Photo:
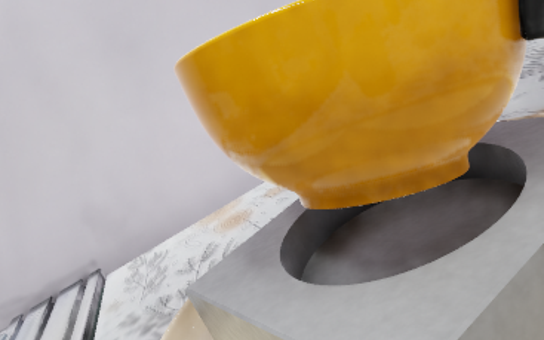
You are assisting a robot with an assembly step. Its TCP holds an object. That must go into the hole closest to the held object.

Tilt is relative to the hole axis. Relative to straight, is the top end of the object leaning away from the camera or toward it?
It leans 12 degrees away from the camera.
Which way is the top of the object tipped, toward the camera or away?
away
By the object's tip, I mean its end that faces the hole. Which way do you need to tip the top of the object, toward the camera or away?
toward
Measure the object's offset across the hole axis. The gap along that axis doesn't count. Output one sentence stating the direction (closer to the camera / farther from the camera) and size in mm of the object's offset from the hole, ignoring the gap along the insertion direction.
The object is 5 mm closer to the camera.
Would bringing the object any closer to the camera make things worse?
Yes
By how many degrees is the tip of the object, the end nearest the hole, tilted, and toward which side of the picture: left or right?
11° to the left
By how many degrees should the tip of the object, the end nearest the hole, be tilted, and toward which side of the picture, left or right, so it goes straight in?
11° to the right
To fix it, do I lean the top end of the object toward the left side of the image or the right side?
Left side
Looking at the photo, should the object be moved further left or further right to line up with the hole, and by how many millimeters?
Further left, 1 mm
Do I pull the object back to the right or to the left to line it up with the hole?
left
